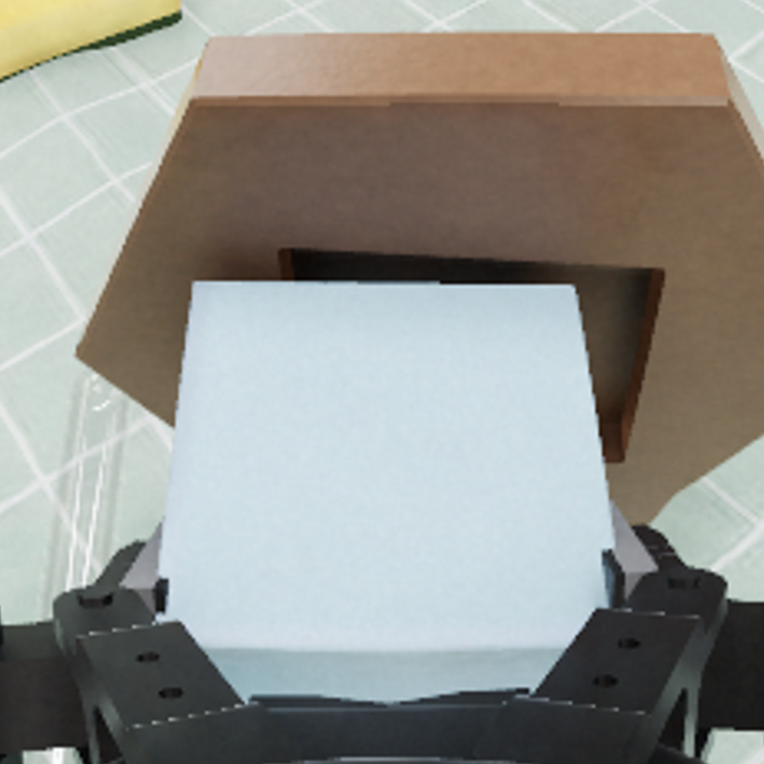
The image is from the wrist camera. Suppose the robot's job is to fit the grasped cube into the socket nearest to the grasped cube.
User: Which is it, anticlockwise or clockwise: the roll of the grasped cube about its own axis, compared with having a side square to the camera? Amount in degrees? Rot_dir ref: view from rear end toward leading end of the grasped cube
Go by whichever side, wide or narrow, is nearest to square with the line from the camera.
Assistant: 2 degrees anticlockwise
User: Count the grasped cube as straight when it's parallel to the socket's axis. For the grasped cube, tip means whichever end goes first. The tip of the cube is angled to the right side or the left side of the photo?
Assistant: It is angled to the left side.
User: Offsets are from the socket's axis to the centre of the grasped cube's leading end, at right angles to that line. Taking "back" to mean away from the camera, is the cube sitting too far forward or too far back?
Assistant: too far back
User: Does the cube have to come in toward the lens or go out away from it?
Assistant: in
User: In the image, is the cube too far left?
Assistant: Yes
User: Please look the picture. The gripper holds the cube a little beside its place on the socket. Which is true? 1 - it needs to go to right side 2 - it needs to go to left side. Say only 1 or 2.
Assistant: 1
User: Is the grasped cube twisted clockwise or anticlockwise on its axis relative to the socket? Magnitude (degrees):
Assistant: 1 degree clockwise
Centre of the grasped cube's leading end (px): [383, 394]
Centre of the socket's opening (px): [464, 371]
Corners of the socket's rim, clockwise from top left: [257, 249], [670, 252], [623, 463], [307, 458]
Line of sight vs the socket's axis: 55 degrees
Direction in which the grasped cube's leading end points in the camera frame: [0.01, -0.71, 0.71]
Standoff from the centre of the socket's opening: 0.0041 m
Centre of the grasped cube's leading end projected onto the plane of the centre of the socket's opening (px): [384, 377]
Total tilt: 5 degrees
